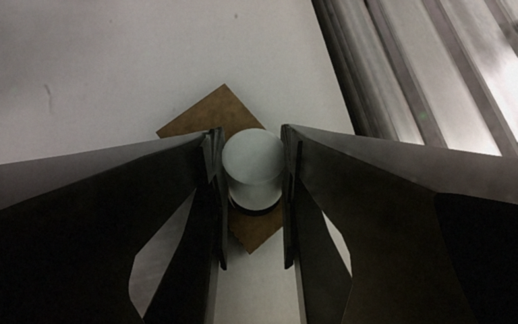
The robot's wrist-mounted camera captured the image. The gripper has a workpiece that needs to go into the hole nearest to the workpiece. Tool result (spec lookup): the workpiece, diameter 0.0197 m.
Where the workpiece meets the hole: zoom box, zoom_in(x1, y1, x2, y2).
zoom_in(200, 130, 310, 240)
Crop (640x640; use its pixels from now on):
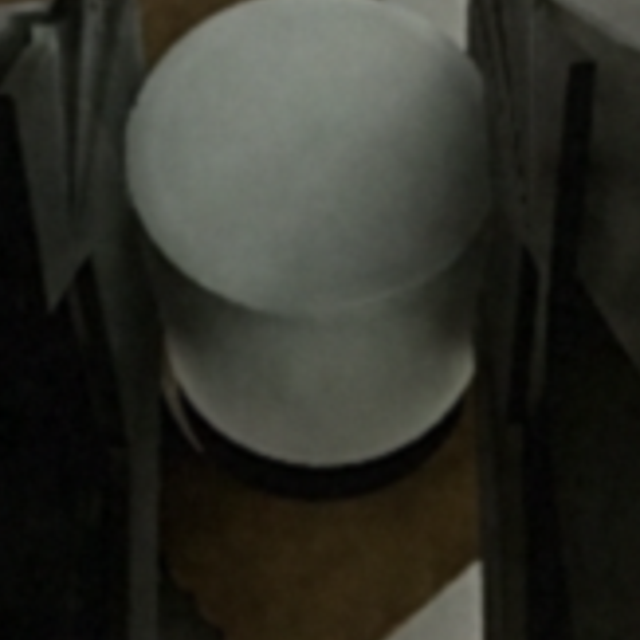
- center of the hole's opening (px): [318, 334]
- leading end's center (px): [324, 311]
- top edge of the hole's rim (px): [319, 177]
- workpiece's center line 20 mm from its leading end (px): [314, 151]
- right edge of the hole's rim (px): [481, 334]
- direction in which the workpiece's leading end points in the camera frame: [0.01, 0.47, 0.88]

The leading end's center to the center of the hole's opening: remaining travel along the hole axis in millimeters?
Can't tell exactly when looking along the axis: probably 0 to 9 mm. A look from the side would help.
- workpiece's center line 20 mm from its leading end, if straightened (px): [318, 236]
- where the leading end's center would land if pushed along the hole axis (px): [325, 330]

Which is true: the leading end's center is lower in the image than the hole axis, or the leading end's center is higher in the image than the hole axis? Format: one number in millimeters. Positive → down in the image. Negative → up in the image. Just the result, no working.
0

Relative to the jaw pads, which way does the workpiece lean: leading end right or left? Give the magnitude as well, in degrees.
right, 1 deg

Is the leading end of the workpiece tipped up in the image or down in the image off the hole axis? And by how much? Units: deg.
down, 13 deg

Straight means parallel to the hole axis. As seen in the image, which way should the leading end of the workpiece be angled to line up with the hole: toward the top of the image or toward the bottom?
top
